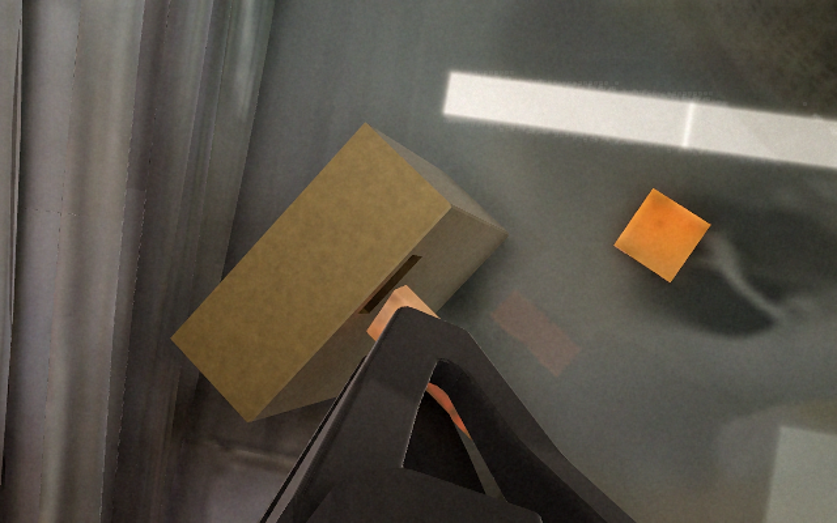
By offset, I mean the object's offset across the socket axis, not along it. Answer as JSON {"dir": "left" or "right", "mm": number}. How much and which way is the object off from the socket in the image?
{"dir": "left", "mm": 3.7}
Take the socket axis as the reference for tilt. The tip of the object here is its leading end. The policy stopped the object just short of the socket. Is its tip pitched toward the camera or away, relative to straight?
Its tip is pitched away from the camera.
